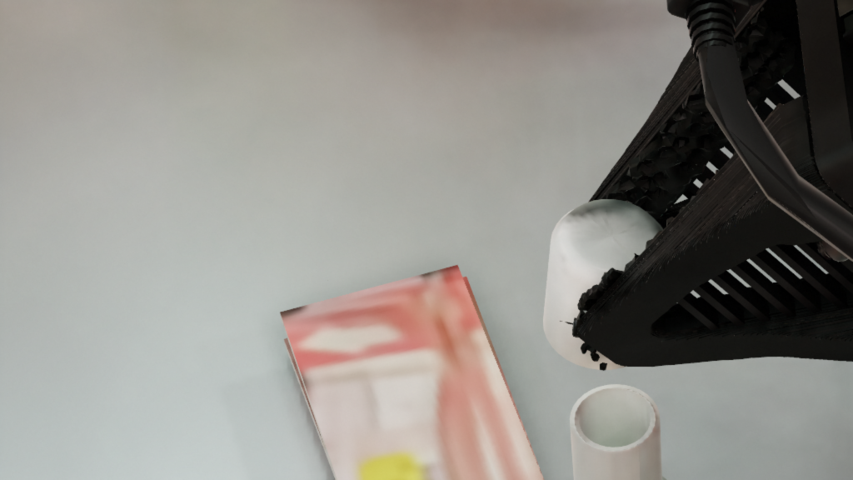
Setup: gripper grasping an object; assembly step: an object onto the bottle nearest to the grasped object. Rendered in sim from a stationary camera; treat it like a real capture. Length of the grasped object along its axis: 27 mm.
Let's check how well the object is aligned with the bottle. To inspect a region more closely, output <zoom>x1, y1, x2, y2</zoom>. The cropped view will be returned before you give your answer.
<zoom>460, 90, 850, 480</zoom>
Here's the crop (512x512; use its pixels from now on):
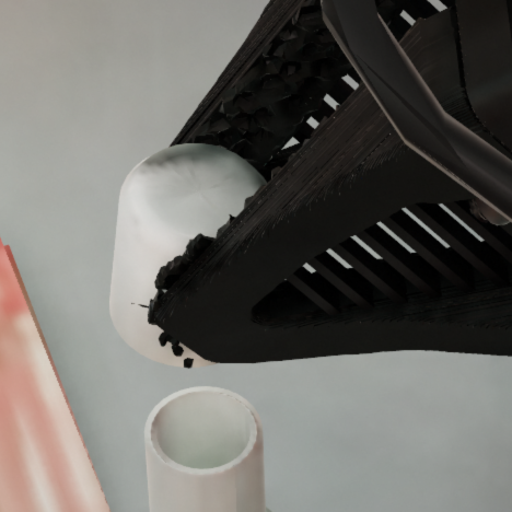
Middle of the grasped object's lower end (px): (185, 308)
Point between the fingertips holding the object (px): (170, 275)
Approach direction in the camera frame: [0.08, 0.67, 0.74]
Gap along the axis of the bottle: 27 mm
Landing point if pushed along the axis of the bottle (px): (191, 416)
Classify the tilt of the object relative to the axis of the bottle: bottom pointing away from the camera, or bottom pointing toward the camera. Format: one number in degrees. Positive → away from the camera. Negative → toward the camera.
+1
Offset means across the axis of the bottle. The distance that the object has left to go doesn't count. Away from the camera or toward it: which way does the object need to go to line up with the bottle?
toward
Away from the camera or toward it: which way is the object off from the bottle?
away
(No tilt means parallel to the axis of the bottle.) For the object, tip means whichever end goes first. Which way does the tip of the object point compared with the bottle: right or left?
Left
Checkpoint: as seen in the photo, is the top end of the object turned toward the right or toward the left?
right
